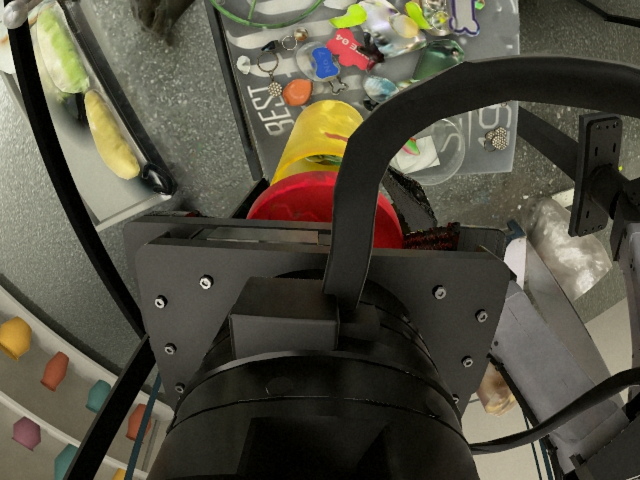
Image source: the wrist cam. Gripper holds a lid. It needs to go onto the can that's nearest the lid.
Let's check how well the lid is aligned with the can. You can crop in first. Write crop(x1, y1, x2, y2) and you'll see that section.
crop(220, 60, 500, 340)
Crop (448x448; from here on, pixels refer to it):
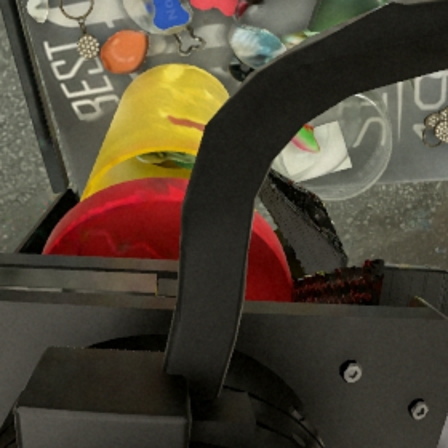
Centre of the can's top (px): [166, 232]
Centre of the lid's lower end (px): [163, 292]
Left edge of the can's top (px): [75, 227]
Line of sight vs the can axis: 31°
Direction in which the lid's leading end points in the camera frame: [0.03, -0.60, 0.80]
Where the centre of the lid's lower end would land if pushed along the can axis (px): [167, 211]

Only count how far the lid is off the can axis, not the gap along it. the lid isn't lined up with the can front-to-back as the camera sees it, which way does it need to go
back, away from the camera

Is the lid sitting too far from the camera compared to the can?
No
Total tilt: 1°
